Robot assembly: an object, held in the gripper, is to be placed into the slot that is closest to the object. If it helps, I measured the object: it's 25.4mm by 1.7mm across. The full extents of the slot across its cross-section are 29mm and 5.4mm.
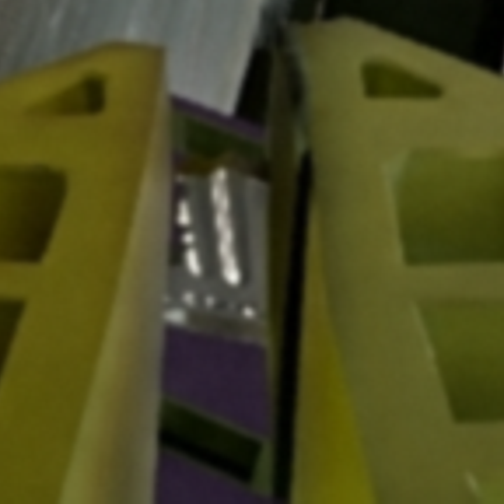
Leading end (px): (240, 331)
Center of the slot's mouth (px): (161, 420)
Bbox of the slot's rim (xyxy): [61, 360, 263, 484]
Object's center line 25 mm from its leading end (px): (235, 263)
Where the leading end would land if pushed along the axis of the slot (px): (243, 472)
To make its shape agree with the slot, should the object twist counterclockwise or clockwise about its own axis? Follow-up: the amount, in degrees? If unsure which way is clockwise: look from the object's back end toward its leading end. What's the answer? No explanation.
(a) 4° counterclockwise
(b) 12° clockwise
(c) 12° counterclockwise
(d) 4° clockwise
b
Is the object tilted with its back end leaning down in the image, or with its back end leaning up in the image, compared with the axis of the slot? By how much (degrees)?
4° down
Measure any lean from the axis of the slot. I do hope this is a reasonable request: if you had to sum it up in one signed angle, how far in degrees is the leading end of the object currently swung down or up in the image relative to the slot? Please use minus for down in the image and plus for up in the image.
+4°
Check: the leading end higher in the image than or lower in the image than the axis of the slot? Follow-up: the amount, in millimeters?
6 mm lower
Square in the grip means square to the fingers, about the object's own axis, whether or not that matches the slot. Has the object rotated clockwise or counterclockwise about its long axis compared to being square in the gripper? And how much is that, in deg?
10° clockwise
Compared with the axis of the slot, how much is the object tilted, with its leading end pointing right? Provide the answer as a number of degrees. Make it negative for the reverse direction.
1
